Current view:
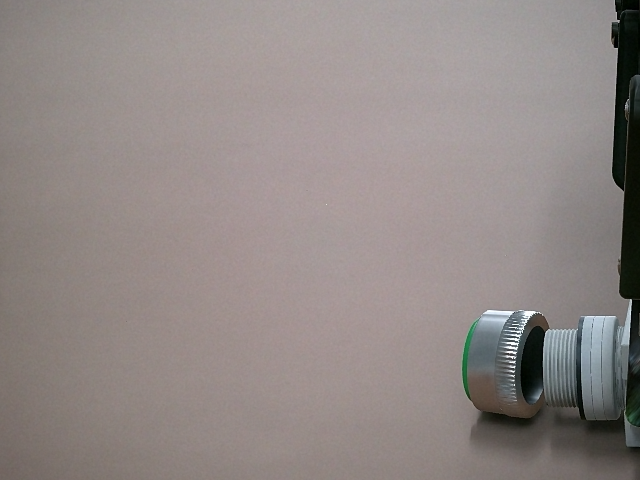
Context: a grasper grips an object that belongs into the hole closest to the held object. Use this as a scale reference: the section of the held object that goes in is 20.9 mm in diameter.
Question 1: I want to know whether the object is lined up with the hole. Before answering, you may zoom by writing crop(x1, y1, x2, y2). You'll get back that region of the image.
crop(480, 280, 640, 440)
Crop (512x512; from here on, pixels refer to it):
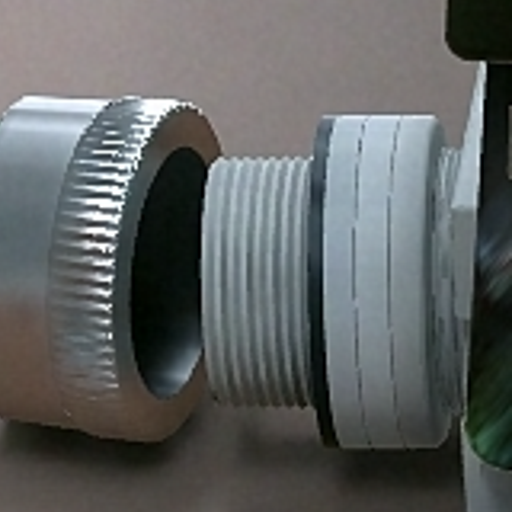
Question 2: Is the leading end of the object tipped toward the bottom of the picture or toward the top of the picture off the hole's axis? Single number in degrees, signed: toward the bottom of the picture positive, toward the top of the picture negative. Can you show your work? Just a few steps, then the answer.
Leading end at (216, 283)
20 mm back along its center line: (457, 281)
If it were straight, that would be at (446, 306)
The difference has a component of 26.4 px toward the top of the picture
At about 12.14 px/mm, that's 26.4 / 12.14 = 2.2 mm
Its back end leans asin(2.2 / 20) = 6° that way, so its leading end points toward the bottom of the picture
So: 6
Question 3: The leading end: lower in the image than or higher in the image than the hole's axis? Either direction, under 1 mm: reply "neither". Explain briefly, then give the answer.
Leading end at (216, 283), hole at (174, 272)
Gap along the axis ≈ 4.4 mm
Pushed straight in, it lands at (167, 277)
Its miss has a component of 5.9 px toward the bottom of the picture
Scale that way ≈ 11.97 px/mm
Offset = 5.9 / 11.97 = 0.5 mm
So: neither
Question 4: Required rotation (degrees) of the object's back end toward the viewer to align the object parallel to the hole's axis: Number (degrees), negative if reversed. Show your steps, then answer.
If it were straight, the object would be seen about 71° from end-on
It's seen about 83° from end-on
Its back end leans 83 - 71 = 12° away from the viewer, so its leading end points toward the viewer
So: 12
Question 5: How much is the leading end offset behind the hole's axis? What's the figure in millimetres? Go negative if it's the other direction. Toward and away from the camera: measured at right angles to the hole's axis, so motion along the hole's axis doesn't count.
-1.7
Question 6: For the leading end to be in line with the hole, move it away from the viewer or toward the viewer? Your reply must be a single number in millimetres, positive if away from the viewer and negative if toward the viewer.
1.7
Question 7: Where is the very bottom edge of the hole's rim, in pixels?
(161, 400)
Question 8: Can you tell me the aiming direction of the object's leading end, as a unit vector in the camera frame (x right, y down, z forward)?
[-0.98, 0.02, 0.22]
